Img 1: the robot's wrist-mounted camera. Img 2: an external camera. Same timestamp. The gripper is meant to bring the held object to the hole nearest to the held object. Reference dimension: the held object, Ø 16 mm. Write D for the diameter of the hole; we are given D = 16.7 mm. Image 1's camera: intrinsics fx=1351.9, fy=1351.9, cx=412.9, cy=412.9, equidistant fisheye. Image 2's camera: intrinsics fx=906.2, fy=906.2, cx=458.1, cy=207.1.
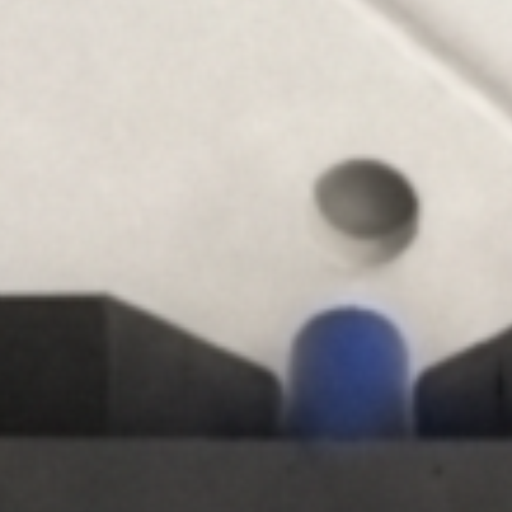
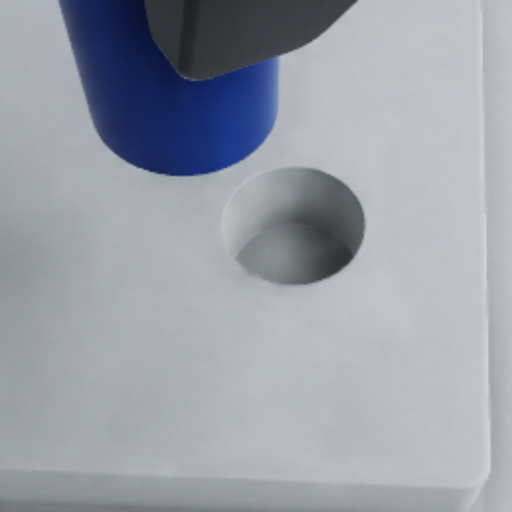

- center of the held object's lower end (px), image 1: x=349, y=362
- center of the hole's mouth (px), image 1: x=361, y=214
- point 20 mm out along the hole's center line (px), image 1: x=352, y=258
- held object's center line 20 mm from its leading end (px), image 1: x=347, y=430
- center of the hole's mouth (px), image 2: x=294, y=222
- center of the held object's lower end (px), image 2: x=186, y=102
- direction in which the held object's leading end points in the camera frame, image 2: [-0.18, 0.50, 0.85]
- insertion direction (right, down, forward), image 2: [-0.14, 0.55, 0.83]
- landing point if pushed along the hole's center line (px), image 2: x=214, y=268
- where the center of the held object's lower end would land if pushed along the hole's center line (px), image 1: x=362, y=283
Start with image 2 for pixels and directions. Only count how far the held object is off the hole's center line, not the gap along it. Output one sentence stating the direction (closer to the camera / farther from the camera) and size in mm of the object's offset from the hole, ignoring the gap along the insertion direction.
The object is 5 mm closer to the camera.
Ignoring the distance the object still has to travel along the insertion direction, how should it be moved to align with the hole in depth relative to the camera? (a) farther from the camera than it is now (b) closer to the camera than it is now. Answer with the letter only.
a
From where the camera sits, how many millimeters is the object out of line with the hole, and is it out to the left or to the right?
10 mm, to the left
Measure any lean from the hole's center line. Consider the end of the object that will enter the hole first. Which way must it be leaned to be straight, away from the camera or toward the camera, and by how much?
Toward the camera, 3°
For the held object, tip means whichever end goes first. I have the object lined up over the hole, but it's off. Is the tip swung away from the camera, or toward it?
Away from the camera.
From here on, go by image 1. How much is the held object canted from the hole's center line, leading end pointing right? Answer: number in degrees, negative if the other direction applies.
-3
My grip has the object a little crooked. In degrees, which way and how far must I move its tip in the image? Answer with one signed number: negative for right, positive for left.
-3°
